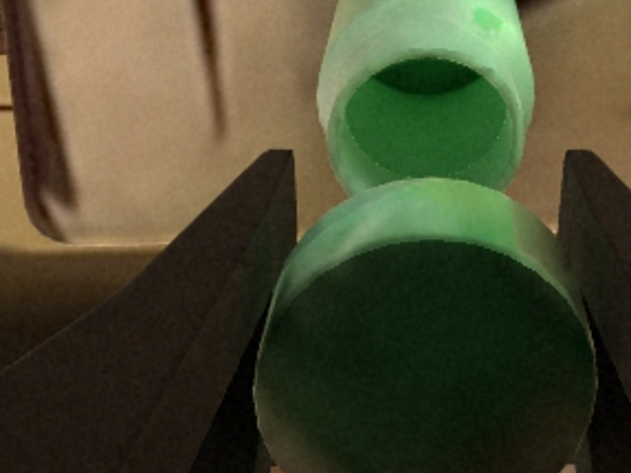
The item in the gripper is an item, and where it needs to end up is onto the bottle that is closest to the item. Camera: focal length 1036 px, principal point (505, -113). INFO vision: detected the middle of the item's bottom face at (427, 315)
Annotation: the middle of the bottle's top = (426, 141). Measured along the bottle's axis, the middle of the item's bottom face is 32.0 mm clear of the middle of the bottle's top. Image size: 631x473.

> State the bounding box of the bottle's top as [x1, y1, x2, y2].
[326, 48, 524, 231]

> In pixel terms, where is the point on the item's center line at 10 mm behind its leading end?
(427, 387)

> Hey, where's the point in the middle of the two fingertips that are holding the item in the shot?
(429, 193)

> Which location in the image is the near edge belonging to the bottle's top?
(426, 47)

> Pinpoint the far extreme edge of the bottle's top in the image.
(426, 231)

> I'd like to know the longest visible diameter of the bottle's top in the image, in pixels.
200

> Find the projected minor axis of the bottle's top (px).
180

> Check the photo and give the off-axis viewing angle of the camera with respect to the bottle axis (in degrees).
26.6

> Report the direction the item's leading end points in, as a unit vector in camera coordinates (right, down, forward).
[-0.07, -0.22, 0.97]

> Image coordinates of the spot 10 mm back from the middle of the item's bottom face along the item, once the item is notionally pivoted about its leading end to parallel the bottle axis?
(427, 387)

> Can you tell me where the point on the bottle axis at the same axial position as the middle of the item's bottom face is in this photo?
(426, 296)

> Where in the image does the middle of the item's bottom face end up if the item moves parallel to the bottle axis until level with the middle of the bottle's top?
(427, 156)

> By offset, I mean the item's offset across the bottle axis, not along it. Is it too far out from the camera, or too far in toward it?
Too far out from the camera, 2.1 mm.

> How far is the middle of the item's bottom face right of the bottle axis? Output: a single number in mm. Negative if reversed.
+0.2
